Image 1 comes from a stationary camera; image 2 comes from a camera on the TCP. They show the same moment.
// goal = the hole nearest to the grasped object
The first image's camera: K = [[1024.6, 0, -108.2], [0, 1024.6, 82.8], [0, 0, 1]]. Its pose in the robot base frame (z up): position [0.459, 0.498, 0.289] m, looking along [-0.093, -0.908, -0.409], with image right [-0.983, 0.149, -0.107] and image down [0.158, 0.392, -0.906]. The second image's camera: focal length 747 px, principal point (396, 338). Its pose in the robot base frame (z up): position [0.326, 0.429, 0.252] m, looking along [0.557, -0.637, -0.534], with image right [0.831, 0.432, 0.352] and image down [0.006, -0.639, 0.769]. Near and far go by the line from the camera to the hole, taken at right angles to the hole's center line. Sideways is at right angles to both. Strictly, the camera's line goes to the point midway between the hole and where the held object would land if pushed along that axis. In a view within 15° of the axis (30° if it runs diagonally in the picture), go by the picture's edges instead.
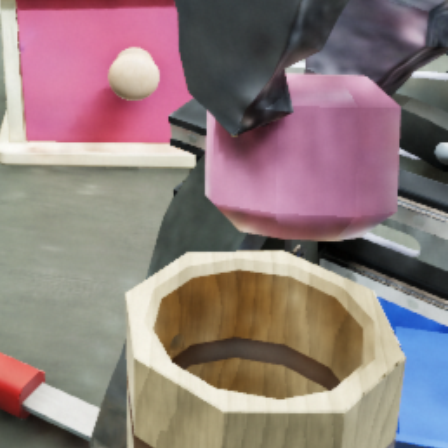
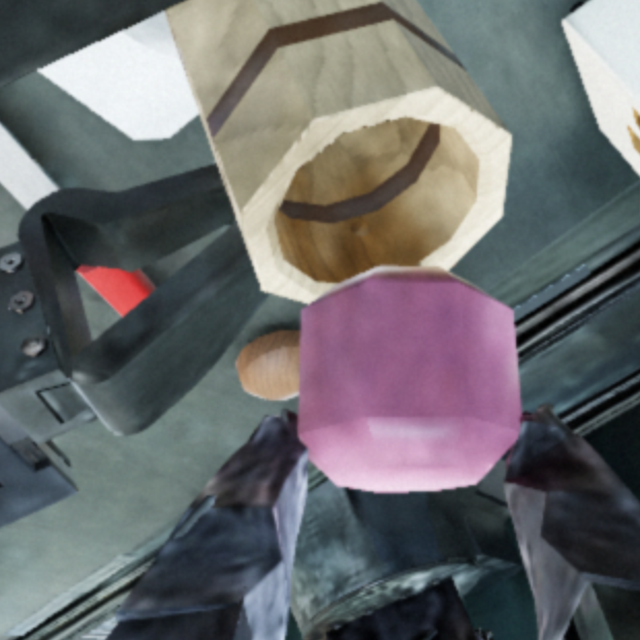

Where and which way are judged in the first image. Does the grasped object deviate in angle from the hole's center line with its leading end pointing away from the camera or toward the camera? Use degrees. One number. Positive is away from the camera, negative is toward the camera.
-24

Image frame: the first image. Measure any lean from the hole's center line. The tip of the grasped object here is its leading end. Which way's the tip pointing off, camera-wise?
Toward the camera.

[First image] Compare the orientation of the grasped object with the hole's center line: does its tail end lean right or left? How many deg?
1° left

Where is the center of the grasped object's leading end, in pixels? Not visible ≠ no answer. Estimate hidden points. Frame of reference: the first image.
(295, 230)

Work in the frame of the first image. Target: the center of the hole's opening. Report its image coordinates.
(257, 323)

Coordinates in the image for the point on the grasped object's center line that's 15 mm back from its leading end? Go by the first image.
(298, 137)

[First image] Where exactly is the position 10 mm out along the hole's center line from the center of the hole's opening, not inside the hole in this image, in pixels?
(260, 274)

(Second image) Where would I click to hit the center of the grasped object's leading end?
(404, 295)

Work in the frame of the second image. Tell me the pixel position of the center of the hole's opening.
(384, 214)

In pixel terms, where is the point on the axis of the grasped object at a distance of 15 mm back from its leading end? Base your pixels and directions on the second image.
(407, 402)

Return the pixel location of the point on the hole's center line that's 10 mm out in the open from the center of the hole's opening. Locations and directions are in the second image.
(407, 260)

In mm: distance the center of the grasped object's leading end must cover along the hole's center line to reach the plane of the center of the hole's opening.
18.4 mm

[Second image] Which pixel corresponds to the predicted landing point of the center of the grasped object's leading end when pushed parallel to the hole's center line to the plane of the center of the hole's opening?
(360, 204)

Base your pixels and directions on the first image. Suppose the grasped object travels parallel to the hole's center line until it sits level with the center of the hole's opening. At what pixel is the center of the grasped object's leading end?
(289, 323)

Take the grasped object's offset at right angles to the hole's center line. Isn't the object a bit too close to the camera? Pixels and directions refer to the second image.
Yes

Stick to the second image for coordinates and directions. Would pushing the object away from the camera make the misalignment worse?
No
